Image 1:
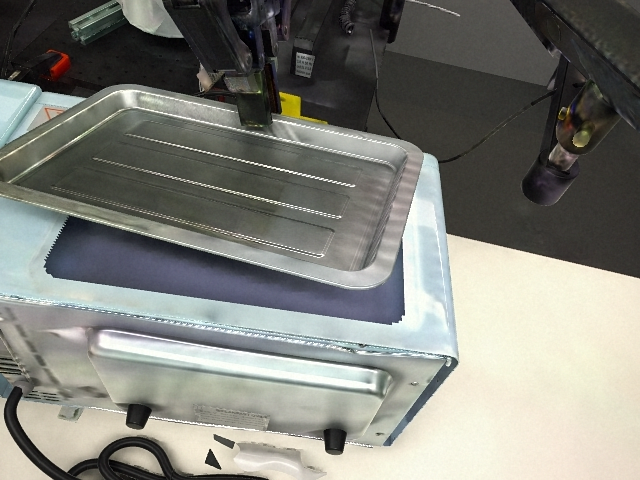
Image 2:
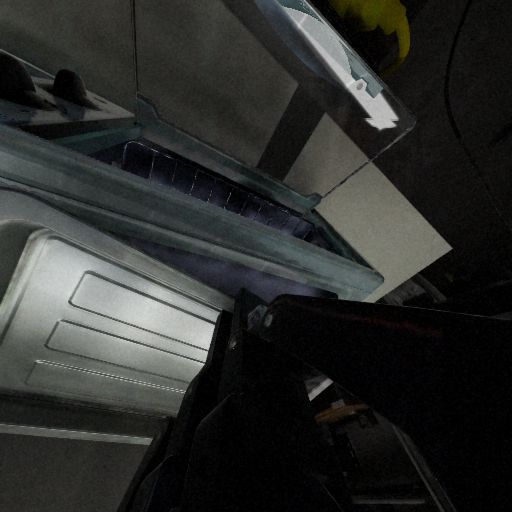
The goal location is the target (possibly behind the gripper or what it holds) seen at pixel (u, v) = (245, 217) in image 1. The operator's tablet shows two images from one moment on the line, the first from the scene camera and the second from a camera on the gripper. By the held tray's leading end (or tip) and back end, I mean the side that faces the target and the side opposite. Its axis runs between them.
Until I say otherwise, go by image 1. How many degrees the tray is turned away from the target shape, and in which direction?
13° clockwise

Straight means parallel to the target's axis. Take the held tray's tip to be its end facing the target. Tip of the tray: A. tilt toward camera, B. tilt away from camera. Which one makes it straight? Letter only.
B

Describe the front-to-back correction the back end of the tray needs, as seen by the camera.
Leaning toward the camera

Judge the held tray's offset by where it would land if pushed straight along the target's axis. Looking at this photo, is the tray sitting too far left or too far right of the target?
It's sitting too far left.

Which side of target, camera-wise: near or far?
Near.

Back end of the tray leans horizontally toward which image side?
Left

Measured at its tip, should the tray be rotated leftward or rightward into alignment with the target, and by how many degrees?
Leftward, 2°
